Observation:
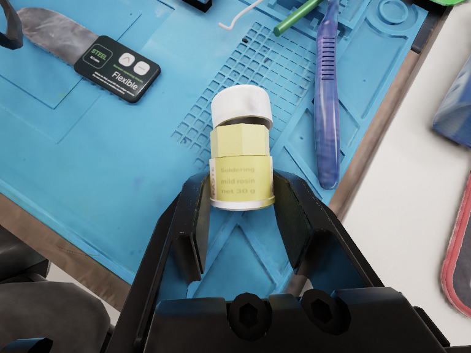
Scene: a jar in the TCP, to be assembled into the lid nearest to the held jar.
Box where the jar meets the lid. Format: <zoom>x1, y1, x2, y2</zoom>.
<zoom>140, 50, 320, 230</zoom>
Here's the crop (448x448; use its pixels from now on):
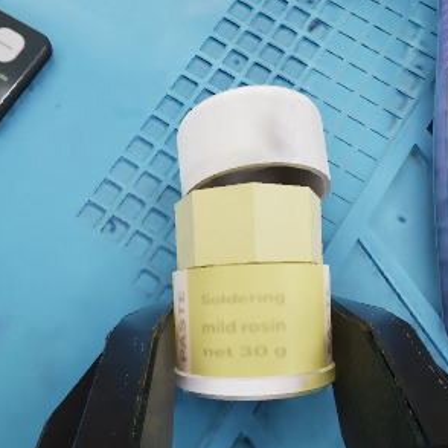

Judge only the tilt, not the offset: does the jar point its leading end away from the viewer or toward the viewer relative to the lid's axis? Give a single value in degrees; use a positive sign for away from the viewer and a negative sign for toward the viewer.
-11

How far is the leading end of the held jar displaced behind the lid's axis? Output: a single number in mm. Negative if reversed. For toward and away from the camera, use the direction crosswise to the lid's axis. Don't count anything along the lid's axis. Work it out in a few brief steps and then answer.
Leading end at [247, 201], lid at [256, 200]
Gap along the axis ≈ 4.4 mm
Pushed straight in, it lands at [245, 182]
Its miss has a component of 19.2 px toward the viewer
Scale that way ≈ 1.93 px/mm
Offset = 19.2 / 1.93 = 9.9 mm
=> -9.9

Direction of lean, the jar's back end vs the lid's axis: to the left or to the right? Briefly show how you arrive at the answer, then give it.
Leading end at [247, 201]
30 mm back along its center line: [253, 344]
If it were straight, that would be at [264, 343]
The difference has a component of 11.9 px to the left
At about 4.84 px/mm, that's 11.9 / 4.84 = 2.5 mm
Its back end leans asin(2.5 / 30) = 5° that way, so its leading end points to the right
=> left
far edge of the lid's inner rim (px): [259, 224]
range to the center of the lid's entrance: 10.4 cm
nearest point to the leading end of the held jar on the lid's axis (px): [258, 218]
